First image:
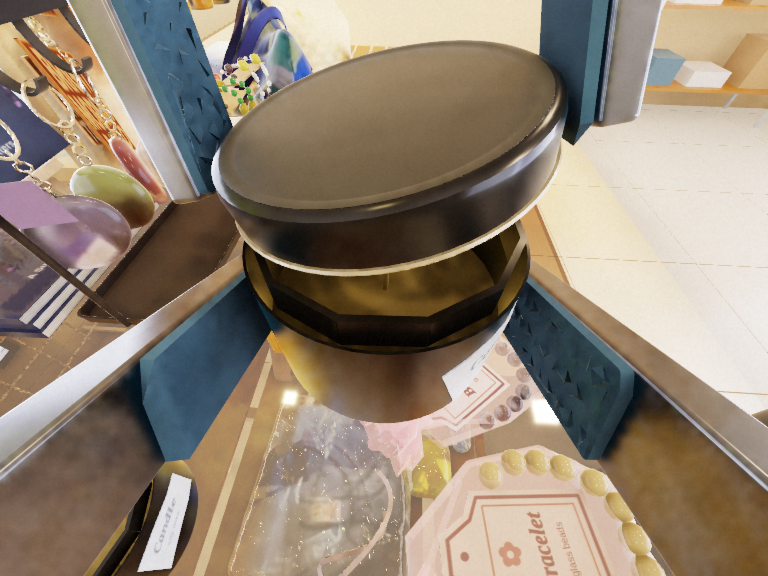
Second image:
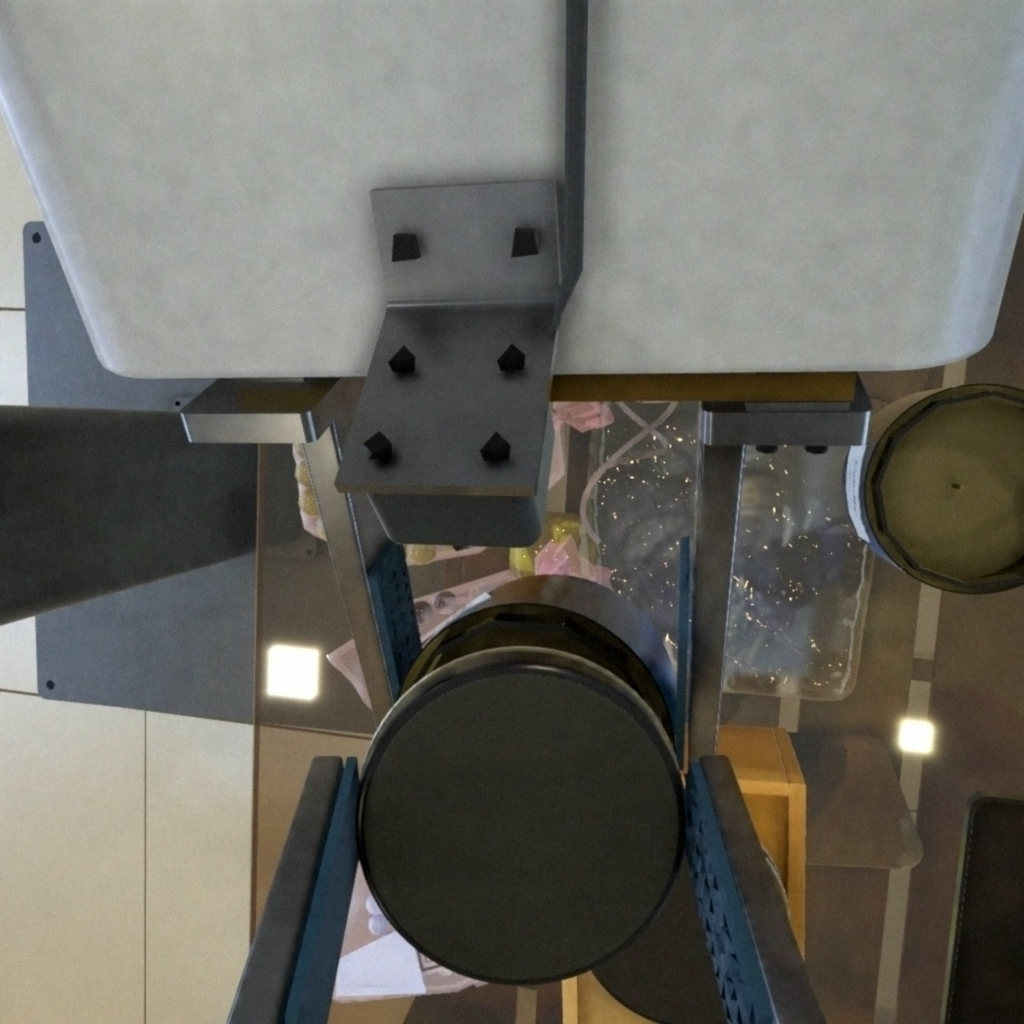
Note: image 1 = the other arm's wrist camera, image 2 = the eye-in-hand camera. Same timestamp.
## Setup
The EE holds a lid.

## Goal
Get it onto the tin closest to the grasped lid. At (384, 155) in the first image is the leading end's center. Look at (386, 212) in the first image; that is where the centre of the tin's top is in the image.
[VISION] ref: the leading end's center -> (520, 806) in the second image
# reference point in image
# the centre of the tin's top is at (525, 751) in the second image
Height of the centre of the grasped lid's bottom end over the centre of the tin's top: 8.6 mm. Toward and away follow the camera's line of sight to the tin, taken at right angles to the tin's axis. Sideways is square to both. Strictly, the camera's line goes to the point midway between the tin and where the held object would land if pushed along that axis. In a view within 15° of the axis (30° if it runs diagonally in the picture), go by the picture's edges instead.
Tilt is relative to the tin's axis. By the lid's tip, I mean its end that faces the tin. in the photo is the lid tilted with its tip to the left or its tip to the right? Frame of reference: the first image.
right
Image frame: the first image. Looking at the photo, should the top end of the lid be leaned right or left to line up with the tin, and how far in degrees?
Right, 12°
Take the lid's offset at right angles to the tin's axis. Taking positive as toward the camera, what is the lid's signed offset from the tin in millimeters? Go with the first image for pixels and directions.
-8.2 mm
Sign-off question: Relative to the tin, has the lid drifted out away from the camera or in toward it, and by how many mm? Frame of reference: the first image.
Out away from the camera, 8.2 mm
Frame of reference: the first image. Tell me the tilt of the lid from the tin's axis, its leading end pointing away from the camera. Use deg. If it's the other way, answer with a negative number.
+2
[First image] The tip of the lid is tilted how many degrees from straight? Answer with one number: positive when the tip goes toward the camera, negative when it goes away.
-2°
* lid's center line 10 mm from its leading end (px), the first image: (373, 106)
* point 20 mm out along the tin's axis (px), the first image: (388, 114)
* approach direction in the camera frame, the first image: [-0.01, 0.64, 0.77]
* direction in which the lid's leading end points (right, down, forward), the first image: [0.20, 0.60, 0.77]
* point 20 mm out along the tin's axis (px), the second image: (506, 790)
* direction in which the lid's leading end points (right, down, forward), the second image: [-0.01, -0.07, 1.00]
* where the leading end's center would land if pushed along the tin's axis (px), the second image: (528, 788)
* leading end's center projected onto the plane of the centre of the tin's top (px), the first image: (384, 191)
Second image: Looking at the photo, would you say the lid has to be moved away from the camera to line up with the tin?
No
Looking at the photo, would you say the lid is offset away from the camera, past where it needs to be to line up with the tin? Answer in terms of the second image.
Yes
